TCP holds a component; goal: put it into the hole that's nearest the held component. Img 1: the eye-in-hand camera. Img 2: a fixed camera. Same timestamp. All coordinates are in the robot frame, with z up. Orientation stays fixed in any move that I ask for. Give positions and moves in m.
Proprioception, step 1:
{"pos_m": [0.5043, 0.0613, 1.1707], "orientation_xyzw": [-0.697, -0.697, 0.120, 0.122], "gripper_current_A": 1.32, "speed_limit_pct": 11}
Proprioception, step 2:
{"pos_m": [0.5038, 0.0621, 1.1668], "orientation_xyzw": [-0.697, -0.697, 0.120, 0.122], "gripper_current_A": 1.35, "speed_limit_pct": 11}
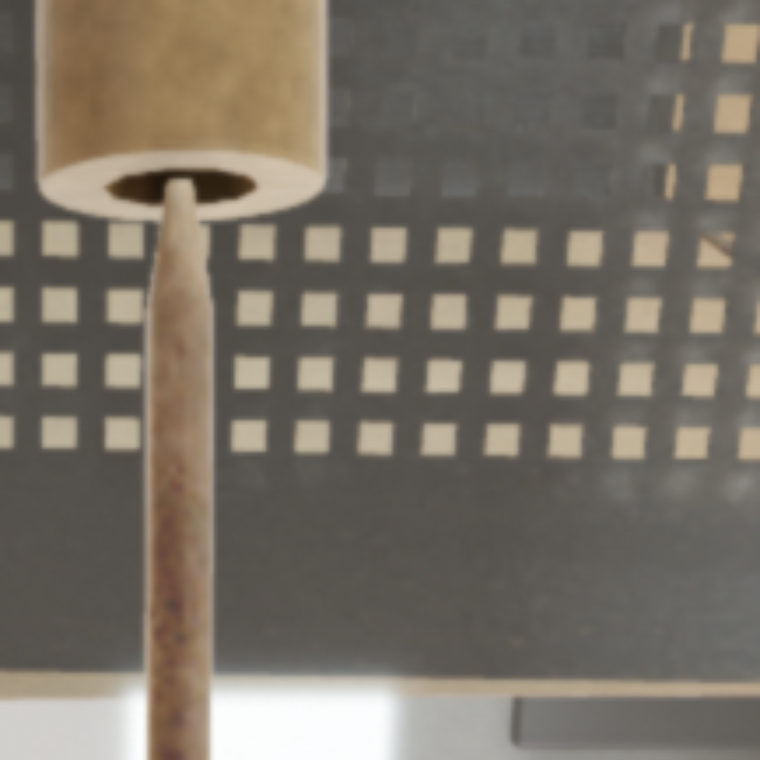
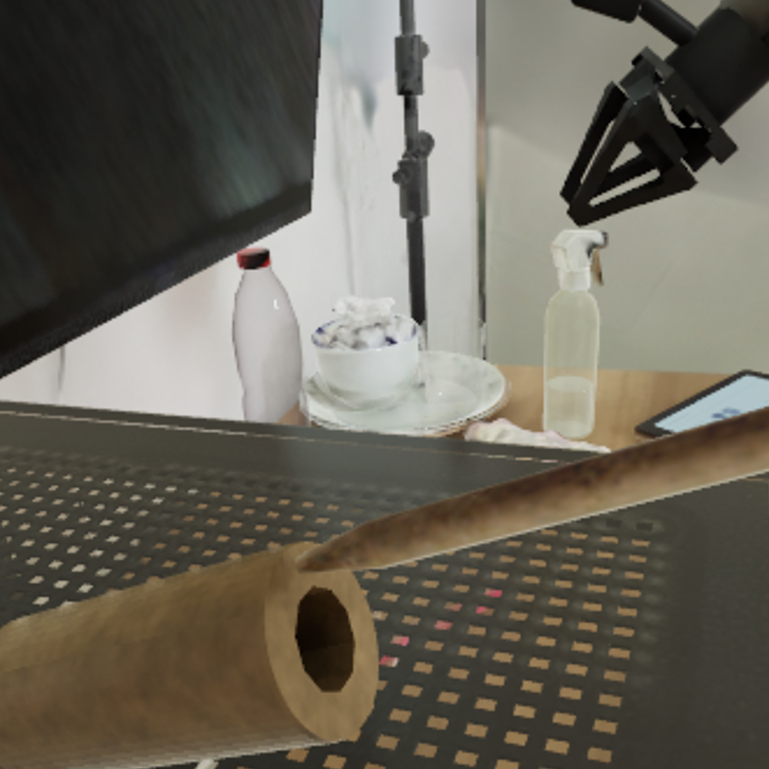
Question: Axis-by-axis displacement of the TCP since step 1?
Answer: [-0.0005, 0.0008, -0.0039]
